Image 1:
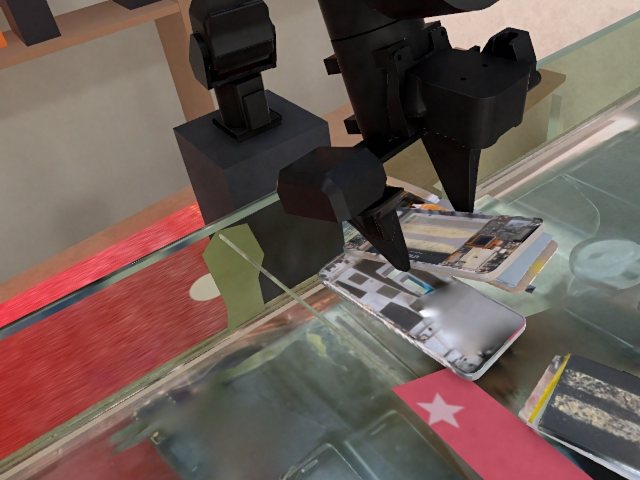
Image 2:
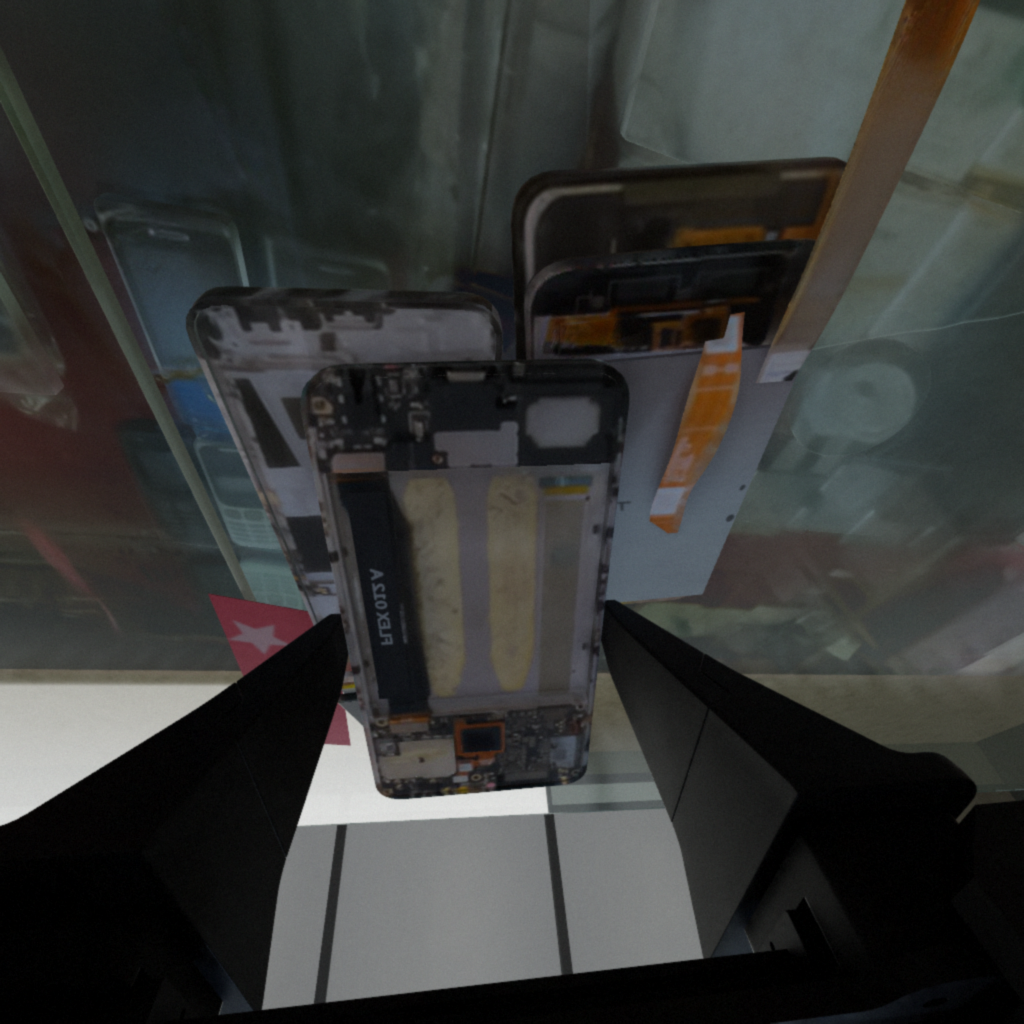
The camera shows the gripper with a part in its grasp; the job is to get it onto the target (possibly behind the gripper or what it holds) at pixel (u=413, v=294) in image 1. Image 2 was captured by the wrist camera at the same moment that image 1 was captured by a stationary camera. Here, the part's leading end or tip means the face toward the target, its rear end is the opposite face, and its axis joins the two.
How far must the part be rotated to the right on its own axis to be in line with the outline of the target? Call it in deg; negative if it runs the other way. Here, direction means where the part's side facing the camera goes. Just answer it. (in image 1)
-2

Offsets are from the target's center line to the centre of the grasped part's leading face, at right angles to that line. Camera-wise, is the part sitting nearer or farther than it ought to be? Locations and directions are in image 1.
farther

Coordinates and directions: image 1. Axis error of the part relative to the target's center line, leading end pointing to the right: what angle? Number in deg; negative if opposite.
15

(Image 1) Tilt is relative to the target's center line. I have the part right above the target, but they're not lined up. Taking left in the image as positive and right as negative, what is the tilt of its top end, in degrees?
15°

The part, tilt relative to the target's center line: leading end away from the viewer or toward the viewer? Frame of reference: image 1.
Toward

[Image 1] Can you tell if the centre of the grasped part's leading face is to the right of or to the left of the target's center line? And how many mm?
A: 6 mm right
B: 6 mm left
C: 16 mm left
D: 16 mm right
D

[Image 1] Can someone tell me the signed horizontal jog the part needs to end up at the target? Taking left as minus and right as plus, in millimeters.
-16 mm

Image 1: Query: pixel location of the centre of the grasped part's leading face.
(435, 242)

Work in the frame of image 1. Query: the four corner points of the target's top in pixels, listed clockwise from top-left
(311, 273), (370, 231), (533, 318), (473, 380)

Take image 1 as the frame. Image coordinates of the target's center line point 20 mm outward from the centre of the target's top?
(413, 274)

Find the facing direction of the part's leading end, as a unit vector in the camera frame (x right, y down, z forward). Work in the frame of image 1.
[0.35, 0.85, 0.39]

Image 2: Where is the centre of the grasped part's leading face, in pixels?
(476, 617)

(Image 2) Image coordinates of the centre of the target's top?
(386, 536)

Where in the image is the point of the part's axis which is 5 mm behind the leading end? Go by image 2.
(477, 630)

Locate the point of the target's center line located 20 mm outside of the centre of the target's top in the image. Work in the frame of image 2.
(380, 590)

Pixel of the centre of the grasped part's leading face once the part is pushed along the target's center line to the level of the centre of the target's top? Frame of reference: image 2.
(473, 531)

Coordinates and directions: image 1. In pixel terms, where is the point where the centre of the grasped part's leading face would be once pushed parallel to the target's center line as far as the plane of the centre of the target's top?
(435, 273)

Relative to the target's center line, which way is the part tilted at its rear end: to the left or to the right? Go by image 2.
Left

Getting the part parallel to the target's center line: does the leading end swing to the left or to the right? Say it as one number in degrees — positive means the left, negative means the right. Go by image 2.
2
